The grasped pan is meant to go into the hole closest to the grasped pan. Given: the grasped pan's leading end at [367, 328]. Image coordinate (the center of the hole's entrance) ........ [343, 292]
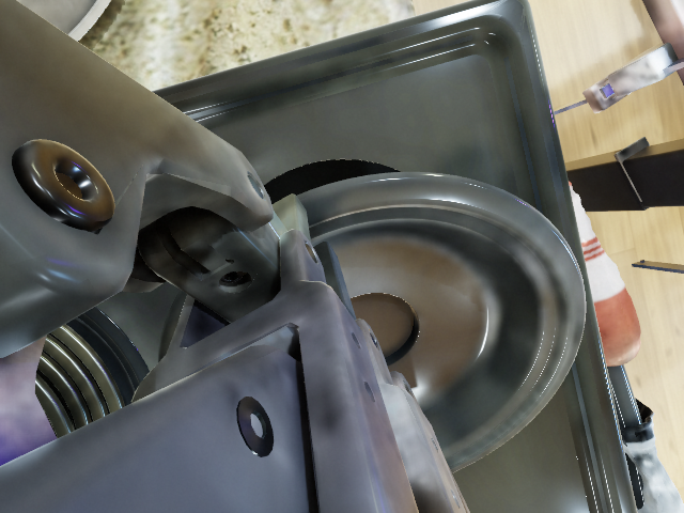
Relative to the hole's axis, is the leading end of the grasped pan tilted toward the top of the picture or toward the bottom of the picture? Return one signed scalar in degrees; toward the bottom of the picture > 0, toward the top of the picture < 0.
-26
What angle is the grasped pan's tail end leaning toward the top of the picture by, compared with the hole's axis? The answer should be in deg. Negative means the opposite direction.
-26
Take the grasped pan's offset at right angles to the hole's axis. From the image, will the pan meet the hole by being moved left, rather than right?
Yes
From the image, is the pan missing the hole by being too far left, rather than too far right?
No
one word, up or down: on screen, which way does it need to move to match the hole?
up
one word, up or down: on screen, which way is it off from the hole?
down
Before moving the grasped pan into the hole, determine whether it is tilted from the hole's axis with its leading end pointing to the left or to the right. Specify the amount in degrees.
Left, 9 degrees
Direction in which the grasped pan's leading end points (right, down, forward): [-0.16, -0.52, 0.84]
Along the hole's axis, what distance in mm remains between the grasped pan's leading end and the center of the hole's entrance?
Unclear from nearly end-on: about 45 to 71 mm. A side view would settle it.
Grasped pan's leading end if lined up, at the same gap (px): [344, 312]
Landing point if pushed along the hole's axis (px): [361, 305]
